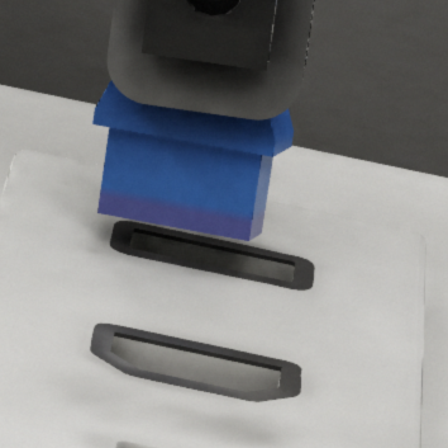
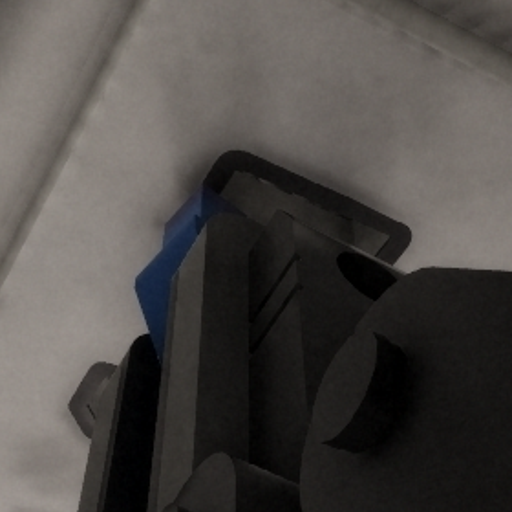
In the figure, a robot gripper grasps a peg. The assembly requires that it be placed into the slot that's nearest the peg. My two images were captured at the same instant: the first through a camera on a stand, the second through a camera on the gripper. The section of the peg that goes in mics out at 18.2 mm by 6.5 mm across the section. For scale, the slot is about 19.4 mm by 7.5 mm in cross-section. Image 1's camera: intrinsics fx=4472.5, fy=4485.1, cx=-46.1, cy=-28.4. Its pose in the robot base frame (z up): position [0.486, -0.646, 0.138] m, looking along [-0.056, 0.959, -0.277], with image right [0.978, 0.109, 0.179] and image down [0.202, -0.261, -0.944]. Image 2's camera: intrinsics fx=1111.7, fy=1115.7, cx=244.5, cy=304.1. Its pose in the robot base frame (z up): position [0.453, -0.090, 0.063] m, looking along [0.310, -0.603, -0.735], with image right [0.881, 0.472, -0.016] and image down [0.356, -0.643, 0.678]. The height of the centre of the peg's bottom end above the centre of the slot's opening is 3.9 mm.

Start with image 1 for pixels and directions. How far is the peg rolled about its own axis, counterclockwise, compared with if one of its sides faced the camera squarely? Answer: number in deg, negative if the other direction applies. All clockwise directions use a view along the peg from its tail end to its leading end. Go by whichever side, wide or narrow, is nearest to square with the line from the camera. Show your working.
Across its leading end, its midline runs from [104, 209] to [255, 237]
Square to the camera, that would run from [101, 211] to [257, 234]
So it's rolled about 12° clockwise
Answer: -12

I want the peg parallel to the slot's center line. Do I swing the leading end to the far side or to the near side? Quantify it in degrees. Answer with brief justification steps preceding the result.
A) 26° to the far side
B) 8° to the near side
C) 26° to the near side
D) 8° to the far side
Leading end at [179, 223]
10 mm back along its center line: [191, 138]
If it were straight, that would be at [196, 141]
The difference has a component of 3.8 px to the far side
At about 2.65 px/mm, that's 3.8 / 2.65 = 1.4 mm
Its tail end leans asin(1.4 / 10) = 8° that way, so its leading end points to the near side
Answer: D

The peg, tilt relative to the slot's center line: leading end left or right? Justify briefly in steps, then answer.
Leading end at [179, 223]
10 mm back along its center line: [191, 138]
If it were straight, that would be at [196, 141]
The difference has a component of 5.3 px left
At about 8.76 px/mm, that's 5.3 / 8.76 = 0.6 mm
Its tail end leans asin(0.6 / 10) = 3° that way, so its leading end points right
Answer: Right

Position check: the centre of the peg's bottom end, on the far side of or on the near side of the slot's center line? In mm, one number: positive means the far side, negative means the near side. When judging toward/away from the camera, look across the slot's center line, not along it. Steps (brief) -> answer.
Image 1: leading end at [179, 223], slot at [212, 255]
Image 2: leading end at [250, 252], slot at [299, 226]
Let g be the gap along the axis, d the offset away from image 1's camera, and s the offset to the right in image 1
s ≈ -4.5 mm
In image 1 it looks 2.7 mm out along the axis: 0.95 g + 0.33 d = 2.7
In image 2 it looks 2.5 mm out along the axis: 0.63 g - 0.66 d + 0.41 s = 2.5
Solving: g = 3.9 mm, d = -2.9 mm
Answer: -2.9

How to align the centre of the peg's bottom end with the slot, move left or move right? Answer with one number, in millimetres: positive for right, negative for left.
4.5

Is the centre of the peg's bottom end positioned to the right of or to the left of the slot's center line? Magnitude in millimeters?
Left, 4.5 mm

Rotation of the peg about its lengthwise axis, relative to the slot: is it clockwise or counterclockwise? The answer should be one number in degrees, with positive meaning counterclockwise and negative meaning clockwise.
-11
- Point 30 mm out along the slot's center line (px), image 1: [264, 10]
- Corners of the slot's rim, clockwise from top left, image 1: [133, 227], [296, 261], [293, 282], [128, 248]
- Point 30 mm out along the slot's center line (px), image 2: [306, 439]
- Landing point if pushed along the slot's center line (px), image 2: [250, 229]
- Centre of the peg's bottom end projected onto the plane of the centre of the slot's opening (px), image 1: [173, 254]

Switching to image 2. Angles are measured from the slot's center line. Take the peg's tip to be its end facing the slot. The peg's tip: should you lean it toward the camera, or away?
toward

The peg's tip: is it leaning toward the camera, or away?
away
